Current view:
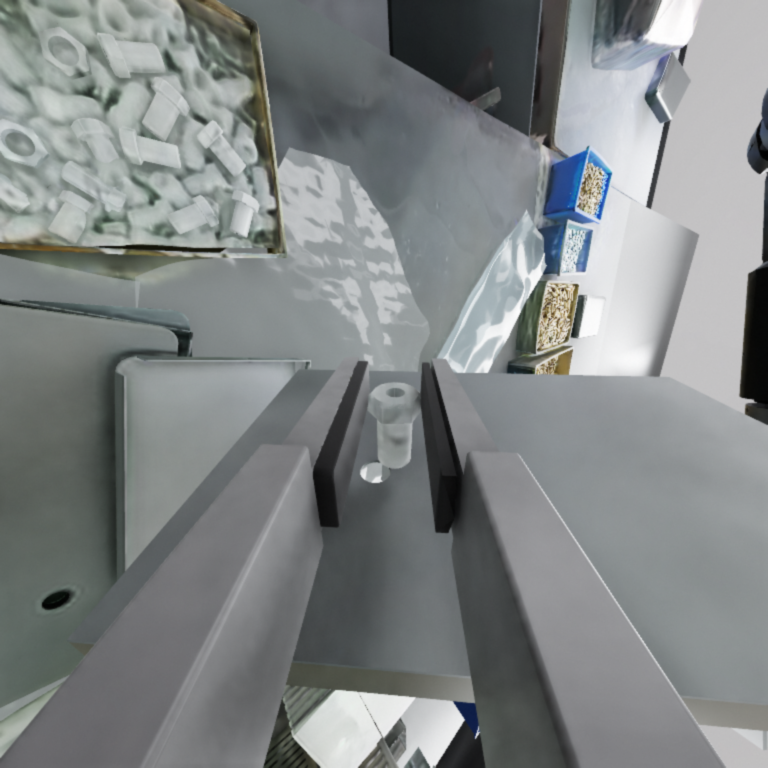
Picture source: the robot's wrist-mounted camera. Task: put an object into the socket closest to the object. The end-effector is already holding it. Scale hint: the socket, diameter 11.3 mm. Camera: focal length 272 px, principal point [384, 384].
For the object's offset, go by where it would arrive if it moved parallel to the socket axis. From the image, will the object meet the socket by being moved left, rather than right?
Yes
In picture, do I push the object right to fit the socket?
No
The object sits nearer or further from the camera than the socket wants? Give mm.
Nearer, 5.6 mm.
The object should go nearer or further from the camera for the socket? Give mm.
Further, 5.6 mm.
